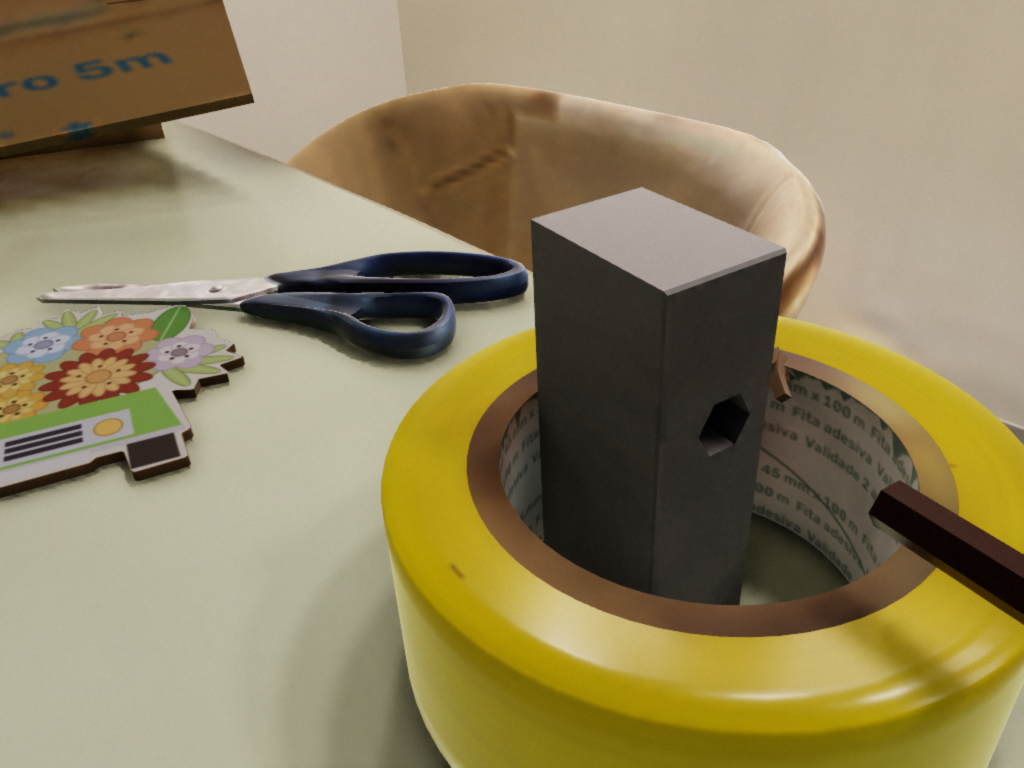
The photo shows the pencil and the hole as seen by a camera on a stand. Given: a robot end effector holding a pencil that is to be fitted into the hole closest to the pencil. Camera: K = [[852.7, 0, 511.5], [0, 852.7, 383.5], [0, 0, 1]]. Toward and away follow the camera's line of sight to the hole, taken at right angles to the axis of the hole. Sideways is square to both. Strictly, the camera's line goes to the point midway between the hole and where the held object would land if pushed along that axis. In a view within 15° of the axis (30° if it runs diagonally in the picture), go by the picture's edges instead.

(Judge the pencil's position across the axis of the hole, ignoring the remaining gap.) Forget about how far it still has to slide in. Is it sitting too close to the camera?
Yes
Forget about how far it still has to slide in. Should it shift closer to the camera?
No
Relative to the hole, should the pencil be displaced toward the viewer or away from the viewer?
Away from the viewer
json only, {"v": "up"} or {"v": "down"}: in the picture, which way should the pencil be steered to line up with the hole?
{"v": "down"}
